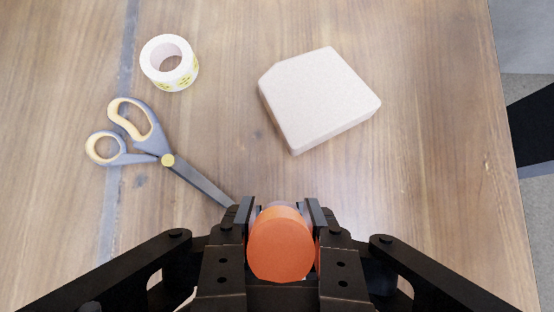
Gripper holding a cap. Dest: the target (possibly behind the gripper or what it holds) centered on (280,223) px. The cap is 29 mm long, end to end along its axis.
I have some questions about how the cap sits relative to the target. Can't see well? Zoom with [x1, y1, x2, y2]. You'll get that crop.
[220, 180, 340, 300]
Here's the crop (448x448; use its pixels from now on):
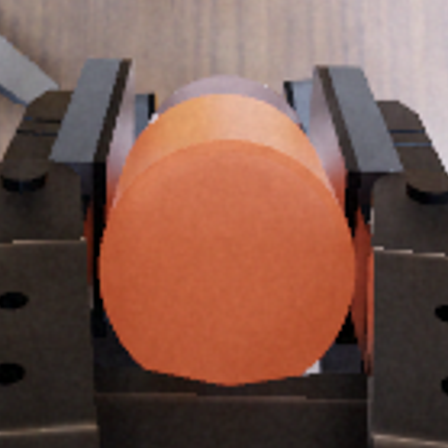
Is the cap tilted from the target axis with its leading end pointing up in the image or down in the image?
Up
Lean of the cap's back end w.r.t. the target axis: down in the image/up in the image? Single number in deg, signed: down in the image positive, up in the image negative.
12
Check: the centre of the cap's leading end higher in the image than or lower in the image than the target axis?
Lower
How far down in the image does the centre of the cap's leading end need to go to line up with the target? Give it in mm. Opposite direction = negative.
-4.4
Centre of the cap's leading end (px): (222, 199)
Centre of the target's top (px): (225, 163)
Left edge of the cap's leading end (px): (118, 199)
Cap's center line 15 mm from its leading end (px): (224, 233)
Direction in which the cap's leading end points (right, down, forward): [-0.01, 0.01, 1.00]
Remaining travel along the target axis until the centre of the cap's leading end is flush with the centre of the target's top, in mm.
Hard to tell from nearly end-on: roughly 0 to 14 mm. A side view would help.
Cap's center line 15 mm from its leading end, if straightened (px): (222, 204)
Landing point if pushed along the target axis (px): (222, 196)
